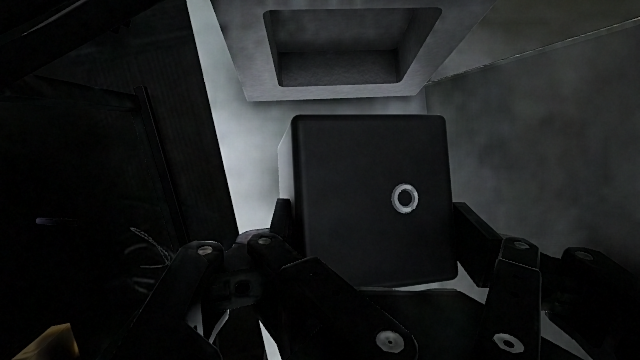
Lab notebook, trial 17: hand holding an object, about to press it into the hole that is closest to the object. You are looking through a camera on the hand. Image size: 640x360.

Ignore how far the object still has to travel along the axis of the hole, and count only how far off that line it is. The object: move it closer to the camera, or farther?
Closer

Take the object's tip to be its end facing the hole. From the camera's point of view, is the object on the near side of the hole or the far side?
The far side.

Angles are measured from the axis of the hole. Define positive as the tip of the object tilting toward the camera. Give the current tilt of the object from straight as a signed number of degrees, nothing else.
4

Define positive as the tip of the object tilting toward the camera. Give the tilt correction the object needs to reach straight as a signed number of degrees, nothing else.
-4

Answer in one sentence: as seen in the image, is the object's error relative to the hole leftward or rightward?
Its error is leftward.

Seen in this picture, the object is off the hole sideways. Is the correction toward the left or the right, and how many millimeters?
Toward the right, 1.0 mm

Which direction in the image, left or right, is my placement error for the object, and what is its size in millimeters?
Left, 1.0 mm
